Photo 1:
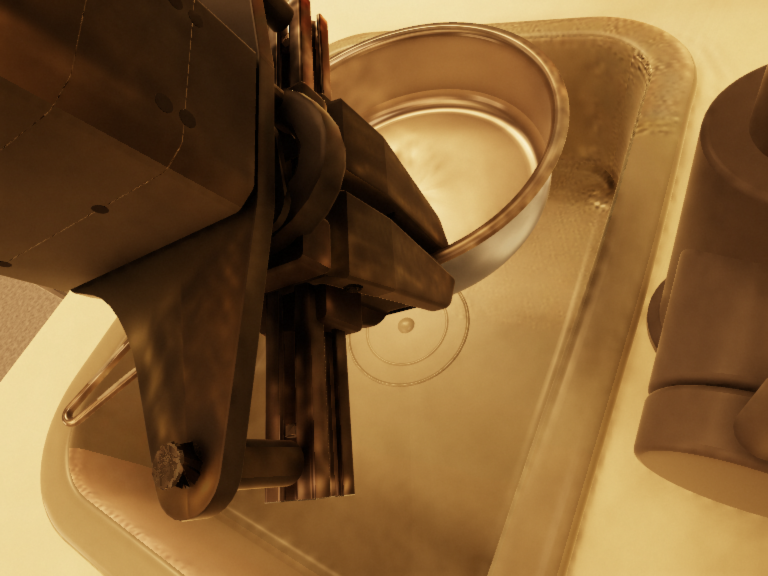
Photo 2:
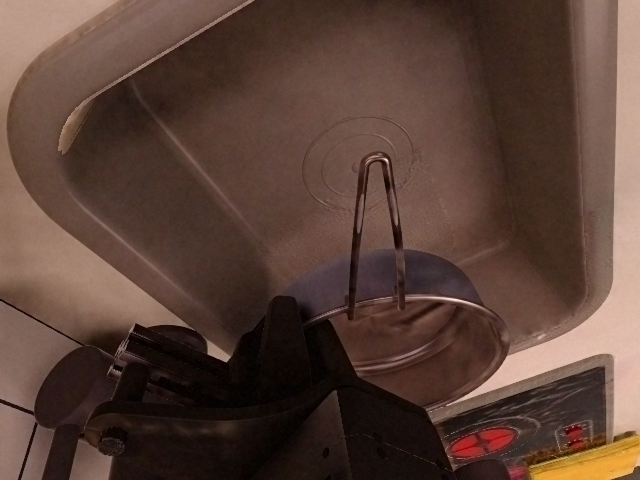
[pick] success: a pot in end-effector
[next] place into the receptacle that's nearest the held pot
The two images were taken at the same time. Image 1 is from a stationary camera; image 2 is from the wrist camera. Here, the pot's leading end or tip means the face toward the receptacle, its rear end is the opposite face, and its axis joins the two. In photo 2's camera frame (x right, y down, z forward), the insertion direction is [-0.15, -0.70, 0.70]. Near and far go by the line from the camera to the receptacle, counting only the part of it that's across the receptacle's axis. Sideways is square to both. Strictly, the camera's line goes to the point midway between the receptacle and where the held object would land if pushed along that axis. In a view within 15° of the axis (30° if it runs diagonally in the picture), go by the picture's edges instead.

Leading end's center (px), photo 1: (412, 196)
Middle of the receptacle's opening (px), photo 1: (353, 245)
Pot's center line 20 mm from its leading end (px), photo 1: (394, 153)
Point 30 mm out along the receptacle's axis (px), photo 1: (314, 188)
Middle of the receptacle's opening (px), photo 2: (388, 260)
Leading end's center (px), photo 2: (369, 313)
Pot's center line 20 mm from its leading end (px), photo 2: (378, 354)
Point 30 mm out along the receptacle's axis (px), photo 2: (409, 321)
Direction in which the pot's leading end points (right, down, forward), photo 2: [-0.11, -0.71, 0.70]
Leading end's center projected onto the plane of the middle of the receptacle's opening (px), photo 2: (365, 300)
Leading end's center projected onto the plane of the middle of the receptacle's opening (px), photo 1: (418, 209)

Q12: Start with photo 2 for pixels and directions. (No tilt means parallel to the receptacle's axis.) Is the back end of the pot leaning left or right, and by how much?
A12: Left, 2.1°

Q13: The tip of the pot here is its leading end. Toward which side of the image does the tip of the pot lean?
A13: Right

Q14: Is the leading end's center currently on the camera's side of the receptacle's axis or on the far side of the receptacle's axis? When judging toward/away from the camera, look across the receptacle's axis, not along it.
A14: Far side

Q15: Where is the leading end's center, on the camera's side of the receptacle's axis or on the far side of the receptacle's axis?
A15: Far side
